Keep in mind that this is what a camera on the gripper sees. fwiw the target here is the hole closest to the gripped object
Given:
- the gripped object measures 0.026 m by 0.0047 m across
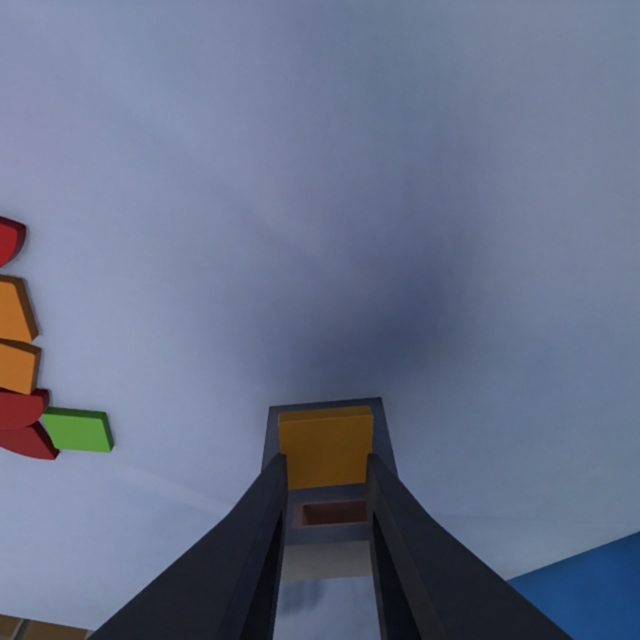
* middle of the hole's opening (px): (343, 512)
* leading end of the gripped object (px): (326, 479)
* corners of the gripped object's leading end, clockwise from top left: (284, 477), (366, 469), (370, 482), (284, 490)
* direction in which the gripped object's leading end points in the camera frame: [0.02, 0.90, 0.43]
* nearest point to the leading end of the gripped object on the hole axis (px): (338, 477)
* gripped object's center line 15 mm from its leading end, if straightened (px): (321, 450)
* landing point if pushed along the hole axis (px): (332, 514)
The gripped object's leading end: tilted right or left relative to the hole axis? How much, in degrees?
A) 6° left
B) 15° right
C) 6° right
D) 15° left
A
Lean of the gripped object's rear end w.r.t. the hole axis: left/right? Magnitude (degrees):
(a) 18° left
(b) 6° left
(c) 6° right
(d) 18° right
c
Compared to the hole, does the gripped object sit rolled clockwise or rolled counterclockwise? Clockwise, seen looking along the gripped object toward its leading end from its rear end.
counterclockwise
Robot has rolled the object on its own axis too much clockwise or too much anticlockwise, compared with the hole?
anticlockwise
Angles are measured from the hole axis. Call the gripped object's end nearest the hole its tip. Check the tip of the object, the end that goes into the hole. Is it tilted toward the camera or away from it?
Toward the camera
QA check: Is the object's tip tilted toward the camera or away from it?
The tip is tilted 9° toward the camera.
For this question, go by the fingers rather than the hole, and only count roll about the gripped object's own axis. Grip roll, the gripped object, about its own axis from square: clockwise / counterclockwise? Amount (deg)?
6° counterclockwise
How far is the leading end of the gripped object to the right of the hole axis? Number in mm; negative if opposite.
-3.7
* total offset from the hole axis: 3.7 mm
